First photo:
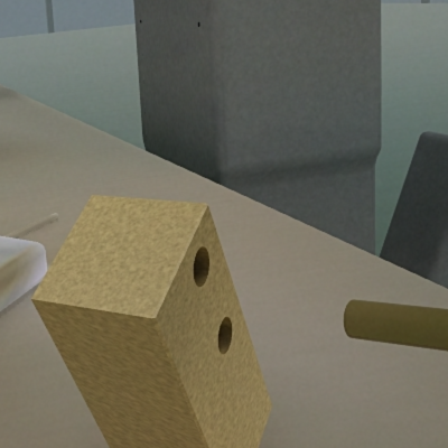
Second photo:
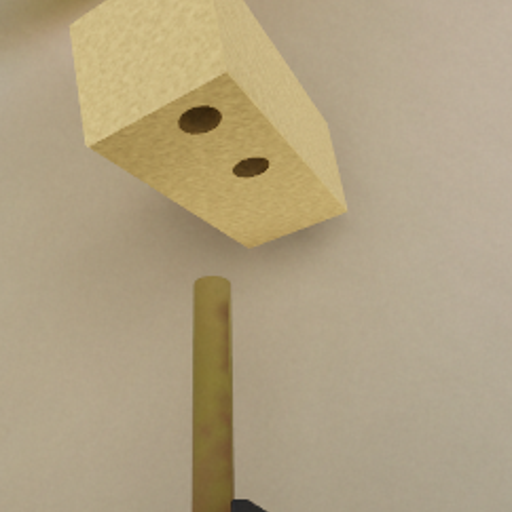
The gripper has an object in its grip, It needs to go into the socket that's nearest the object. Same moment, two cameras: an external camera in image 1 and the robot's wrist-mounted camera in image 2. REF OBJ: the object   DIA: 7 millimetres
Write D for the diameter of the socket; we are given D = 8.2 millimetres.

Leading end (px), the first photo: [351, 318]
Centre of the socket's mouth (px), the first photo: [201, 266]
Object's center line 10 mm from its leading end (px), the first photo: [407, 325]
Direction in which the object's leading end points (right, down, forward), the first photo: [-0.70, 0.01, 0.71]
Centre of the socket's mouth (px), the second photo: [200, 120]
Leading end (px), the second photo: [212, 283]
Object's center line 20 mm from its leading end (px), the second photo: [212, 389]
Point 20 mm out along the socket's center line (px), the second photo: [218, 219]
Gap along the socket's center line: 30 mm
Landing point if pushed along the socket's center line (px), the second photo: [186, 140]
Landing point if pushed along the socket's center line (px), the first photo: [197, 297]
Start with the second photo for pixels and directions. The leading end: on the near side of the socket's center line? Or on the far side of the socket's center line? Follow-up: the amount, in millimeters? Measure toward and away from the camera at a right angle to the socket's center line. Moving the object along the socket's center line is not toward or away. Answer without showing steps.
5 mm to the far side
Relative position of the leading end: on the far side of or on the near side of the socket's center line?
Far side
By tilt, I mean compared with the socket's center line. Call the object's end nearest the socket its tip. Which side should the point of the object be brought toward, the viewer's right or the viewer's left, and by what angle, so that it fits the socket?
The viewer's left, 9.0°
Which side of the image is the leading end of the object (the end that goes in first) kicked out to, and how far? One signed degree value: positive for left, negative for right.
-9.0°
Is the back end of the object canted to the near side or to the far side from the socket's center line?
Near side
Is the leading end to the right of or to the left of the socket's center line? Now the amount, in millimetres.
3 mm left
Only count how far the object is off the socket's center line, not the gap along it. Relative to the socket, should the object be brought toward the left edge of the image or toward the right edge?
It should be brought toward the right edge.
